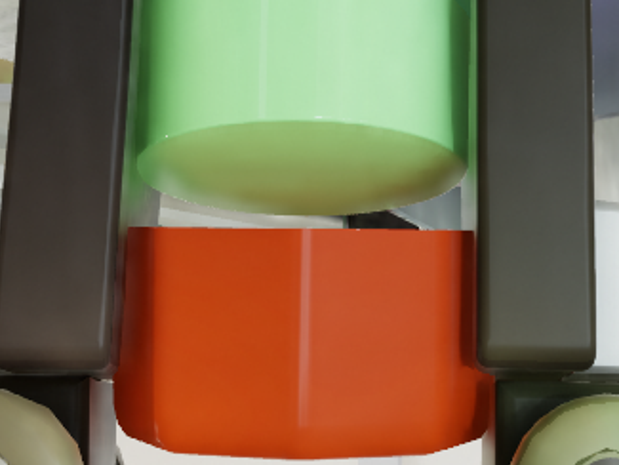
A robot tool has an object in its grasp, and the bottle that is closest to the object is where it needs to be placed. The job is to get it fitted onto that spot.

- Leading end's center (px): (305, 227)
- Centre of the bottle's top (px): (300, 172)
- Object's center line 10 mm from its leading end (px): (303, 384)
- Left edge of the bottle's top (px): (131, 171)
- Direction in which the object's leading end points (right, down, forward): [0.01, -0.99, 0.12]
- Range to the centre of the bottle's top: 12.6 cm
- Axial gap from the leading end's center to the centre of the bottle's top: 3.6 mm
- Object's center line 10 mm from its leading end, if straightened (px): (303, 382)
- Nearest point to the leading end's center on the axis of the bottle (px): (300, 226)
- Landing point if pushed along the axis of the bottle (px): (306, 173)
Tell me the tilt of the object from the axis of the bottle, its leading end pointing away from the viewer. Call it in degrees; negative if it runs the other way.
-14.8
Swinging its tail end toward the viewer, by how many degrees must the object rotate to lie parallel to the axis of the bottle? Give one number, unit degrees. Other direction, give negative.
14.8
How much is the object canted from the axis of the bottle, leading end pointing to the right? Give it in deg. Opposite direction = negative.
0.0
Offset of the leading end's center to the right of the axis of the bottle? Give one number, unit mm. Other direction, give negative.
0.4
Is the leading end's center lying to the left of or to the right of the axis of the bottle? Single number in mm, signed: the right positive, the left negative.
0.4
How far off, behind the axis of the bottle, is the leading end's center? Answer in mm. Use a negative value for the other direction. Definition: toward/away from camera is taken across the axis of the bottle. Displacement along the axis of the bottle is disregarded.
0.2
